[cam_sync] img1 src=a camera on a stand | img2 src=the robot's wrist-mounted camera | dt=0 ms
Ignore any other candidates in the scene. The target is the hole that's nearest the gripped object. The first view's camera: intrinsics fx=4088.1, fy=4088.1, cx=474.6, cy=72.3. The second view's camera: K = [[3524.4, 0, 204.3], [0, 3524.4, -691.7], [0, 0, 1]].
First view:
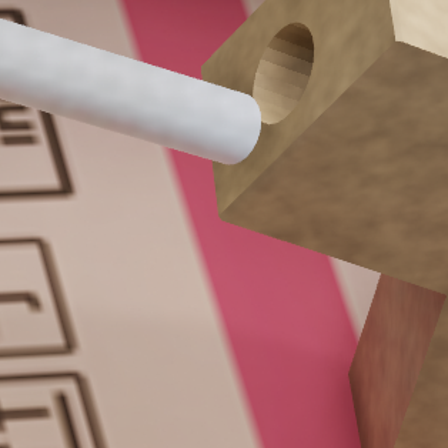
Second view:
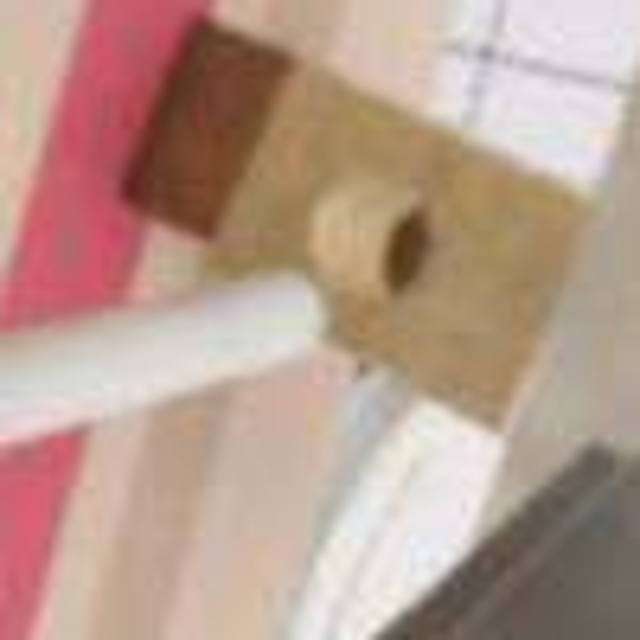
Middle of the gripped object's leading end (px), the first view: (235, 128)
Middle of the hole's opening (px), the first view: (283, 73)
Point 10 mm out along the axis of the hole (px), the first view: (201, 43)
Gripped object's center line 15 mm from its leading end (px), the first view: (125, 95)
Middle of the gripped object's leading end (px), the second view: (282, 314)
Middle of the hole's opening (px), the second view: (368, 237)
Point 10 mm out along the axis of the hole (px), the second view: (318, 220)
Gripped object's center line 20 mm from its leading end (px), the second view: (182, 341)
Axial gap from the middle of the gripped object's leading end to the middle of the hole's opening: 5.9 mm
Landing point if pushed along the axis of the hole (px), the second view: (312, 322)
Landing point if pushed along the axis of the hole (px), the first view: (283, 145)
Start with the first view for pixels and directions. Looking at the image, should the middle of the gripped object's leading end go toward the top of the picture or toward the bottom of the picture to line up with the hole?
Up
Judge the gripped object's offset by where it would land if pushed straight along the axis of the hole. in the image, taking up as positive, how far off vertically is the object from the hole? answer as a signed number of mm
-6.9 mm
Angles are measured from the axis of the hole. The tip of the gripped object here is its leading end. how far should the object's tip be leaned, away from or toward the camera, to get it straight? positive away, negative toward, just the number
-13°
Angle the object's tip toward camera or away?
toward
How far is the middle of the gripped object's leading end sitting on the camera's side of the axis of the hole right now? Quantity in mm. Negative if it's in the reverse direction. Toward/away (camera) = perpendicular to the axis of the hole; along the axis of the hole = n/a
+5.0
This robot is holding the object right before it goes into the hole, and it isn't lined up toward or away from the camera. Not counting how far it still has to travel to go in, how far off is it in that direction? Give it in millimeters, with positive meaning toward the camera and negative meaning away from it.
+5.0 mm
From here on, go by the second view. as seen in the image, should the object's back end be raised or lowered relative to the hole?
it should be raised.
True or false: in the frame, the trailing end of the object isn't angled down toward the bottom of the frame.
False
